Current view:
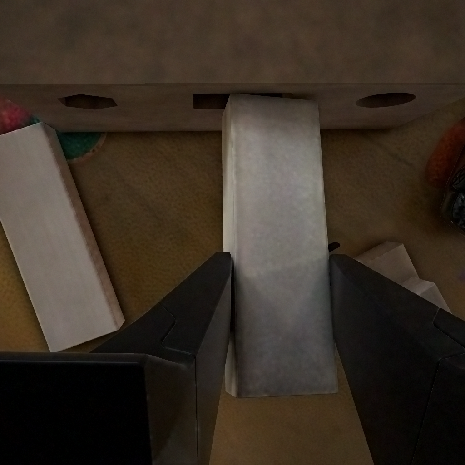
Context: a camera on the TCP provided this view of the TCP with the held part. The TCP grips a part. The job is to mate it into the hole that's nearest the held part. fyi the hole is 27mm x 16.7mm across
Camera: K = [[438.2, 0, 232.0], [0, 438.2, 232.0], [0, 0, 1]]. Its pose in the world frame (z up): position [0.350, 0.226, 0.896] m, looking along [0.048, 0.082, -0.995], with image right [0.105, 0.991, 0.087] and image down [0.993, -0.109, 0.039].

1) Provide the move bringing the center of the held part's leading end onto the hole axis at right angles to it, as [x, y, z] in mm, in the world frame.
[-0.6, -7.5, -1.5]
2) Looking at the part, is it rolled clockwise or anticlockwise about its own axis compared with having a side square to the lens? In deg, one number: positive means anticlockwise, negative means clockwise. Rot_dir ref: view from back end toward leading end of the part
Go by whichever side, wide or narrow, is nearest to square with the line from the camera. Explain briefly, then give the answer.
Across its leading end, its midline runs from x=225, y=106 to x=309, y=113
Square to the camera, that would run from x=224, y=112 to x=312, y=106
So it's rolled about 17° clockwise
Answer: -17
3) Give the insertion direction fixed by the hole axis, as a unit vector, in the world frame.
[-1.00, 0.08, 0.00]
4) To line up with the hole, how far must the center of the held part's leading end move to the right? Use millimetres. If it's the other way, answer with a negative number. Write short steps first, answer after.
Leading end at x=268, y=109, hole at x=240, y=101
Gap along the axis ≈ 2.8 mm
Pushed straight in, it lands at x=268, y=99
Its miss has a component of 27.3 px to the right
Scale that way ≈ 3.55 px/mm
Offset = 27.3 / 3.55 = 7.7 mm
Answer: -7.7
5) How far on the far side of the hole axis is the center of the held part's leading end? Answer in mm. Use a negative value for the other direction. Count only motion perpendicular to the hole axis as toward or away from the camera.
-0.4
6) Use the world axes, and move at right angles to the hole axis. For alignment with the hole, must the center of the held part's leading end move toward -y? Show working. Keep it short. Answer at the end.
Move to the right ≈ -7.7 mm, along [0.08, 0.99, 0.14]
Move further from the camera ≈ 0.4 mm, along [0.01, 0.14, -0.99]
y: -7.7 × 0.99 + 0.4 × 0.14 = -7.6 mm
Answer: yes
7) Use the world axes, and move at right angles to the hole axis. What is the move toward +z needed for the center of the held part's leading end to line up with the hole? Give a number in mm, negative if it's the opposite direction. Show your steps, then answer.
Move to the right ≈ -7.7 mm, along [0.08, 0.99, 0.14]
Move further from the camera ≈ 0.4 mm, along [0.01, 0.14, -0.99]
z: -7.7 × 0.14 + 0.4 × -0.99 = -1.5 mm
Answer: -1.5
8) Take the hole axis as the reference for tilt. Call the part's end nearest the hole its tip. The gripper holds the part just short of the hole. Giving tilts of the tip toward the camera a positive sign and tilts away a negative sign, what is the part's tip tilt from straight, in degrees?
-16°
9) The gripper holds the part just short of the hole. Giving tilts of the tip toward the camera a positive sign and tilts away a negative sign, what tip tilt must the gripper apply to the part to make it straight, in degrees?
+16°
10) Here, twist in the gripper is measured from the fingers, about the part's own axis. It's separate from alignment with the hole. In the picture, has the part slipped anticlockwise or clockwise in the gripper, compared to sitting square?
clockwise
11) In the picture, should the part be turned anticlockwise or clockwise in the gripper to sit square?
anticlockwise
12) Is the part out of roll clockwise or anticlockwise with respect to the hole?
clockwise
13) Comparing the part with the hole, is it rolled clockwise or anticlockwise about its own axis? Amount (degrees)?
clockwise, 7 degrees
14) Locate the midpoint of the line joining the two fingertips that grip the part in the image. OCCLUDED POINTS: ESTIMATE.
x=272, y=272
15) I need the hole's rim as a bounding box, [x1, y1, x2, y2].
[192, 93, 294, 108]
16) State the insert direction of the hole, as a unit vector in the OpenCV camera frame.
[-0.03, -1.00, -0.04]
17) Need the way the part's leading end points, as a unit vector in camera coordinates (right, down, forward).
[-0.02, -0.97, 0.23]
